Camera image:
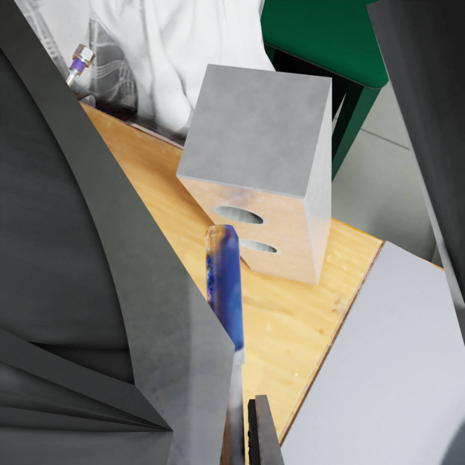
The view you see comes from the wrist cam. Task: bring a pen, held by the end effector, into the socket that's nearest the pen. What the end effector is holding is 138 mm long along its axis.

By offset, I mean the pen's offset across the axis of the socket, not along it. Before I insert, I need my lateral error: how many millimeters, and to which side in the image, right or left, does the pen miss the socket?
5.1 mm, left
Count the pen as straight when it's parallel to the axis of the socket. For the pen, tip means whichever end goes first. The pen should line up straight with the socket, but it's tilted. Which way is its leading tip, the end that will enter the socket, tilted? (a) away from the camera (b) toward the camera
b
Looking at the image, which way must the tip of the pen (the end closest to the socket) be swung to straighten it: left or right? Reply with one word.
right
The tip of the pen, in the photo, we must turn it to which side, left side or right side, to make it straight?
right
